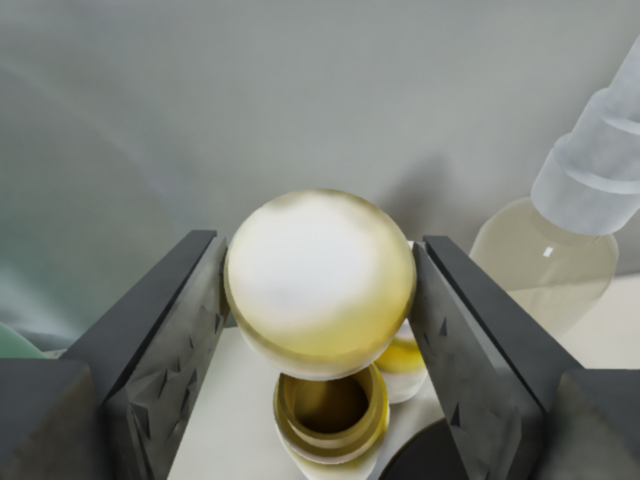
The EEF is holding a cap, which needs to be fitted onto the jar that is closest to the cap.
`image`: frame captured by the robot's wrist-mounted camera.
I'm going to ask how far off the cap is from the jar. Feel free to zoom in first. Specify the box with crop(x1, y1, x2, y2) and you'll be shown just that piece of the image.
crop(120, 90, 510, 480)
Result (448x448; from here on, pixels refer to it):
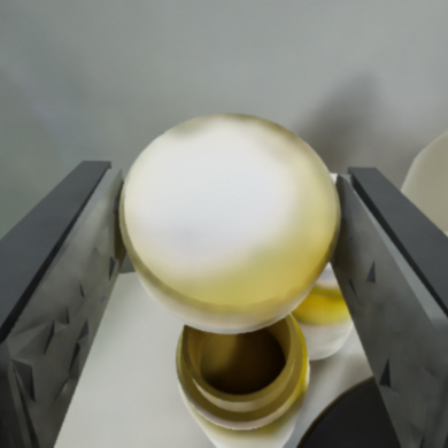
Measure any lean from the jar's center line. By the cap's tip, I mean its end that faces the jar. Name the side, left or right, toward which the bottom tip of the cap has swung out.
left
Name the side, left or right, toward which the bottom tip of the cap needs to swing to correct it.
right
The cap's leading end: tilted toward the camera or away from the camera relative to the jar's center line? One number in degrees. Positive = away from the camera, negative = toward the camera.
9
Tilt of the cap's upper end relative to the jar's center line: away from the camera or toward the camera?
Toward
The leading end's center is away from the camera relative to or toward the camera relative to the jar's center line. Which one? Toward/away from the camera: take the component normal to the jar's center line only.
Away
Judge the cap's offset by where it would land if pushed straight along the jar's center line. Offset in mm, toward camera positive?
-5.3 mm
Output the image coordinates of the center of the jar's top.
(238, 338)
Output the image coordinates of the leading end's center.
(227, 235)
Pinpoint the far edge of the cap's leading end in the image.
(217, 155)
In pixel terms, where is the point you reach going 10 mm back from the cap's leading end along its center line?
(230, 210)
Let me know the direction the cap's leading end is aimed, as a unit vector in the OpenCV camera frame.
[-0.03, 0.49, 0.87]
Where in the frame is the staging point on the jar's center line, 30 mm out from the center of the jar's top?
(230, 283)
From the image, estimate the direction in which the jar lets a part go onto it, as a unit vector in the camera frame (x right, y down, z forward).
[0.06, 0.62, 0.78]
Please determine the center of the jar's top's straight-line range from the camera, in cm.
10.5 cm
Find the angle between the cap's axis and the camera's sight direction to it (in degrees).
21°
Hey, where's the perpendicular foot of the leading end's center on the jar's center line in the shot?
(228, 264)
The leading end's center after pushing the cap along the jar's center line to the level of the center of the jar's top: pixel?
(238, 315)
